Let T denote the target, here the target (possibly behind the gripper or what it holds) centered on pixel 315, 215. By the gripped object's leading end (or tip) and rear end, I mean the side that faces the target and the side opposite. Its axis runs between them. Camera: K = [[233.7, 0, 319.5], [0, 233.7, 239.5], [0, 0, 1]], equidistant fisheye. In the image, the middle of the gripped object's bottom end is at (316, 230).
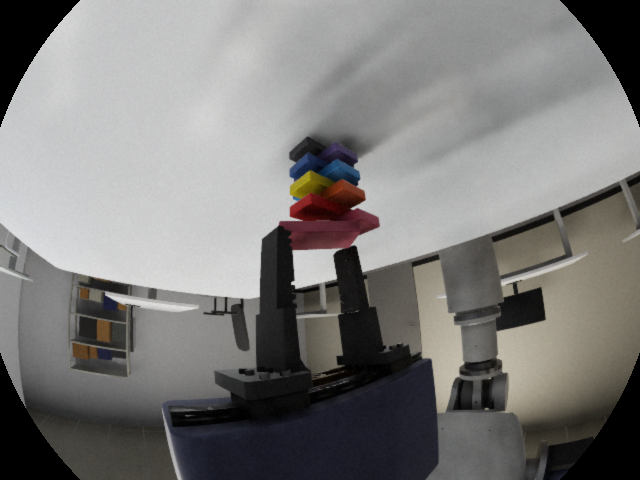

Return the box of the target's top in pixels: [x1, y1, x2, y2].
[288, 202, 343, 226]
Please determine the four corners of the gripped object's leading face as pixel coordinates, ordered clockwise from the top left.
(278, 220), (359, 220), (346, 238), (275, 240)
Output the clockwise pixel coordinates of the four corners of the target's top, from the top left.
(288, 217), (311, 202), (343, 214), (319, 226)
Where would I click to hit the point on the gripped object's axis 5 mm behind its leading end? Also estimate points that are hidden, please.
(318, 238)
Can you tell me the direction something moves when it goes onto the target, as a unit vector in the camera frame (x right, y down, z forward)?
[-0.06, -0.94, 0.35]
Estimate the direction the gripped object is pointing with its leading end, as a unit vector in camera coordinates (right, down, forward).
[-0.18, -0.86, 0.47]
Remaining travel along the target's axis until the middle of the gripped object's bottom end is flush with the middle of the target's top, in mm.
9.0 mm
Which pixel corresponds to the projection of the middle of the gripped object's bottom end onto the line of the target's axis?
(316, 230)
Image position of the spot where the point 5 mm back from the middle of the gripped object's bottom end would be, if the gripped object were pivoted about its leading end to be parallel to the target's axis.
(317, 239)
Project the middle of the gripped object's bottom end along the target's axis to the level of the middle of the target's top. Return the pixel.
(315, 215)
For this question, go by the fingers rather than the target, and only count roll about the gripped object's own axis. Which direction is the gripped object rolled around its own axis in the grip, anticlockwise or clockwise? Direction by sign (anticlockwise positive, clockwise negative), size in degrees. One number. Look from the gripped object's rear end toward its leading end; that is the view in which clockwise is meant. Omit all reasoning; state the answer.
25
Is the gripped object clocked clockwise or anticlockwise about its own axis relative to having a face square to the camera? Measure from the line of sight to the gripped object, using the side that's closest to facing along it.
clockwise
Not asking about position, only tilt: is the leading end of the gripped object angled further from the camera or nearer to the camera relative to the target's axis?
further
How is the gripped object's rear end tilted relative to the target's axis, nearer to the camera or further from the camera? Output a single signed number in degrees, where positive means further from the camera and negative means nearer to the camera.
-8
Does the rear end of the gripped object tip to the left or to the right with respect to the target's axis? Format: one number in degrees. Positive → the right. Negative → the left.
7
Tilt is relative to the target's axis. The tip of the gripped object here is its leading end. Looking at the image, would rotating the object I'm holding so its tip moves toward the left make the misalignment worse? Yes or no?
Yes
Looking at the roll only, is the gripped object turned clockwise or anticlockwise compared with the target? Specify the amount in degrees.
26° anticlockwise
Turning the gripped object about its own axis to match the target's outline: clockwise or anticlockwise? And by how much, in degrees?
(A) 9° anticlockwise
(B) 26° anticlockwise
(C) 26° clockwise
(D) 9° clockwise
C
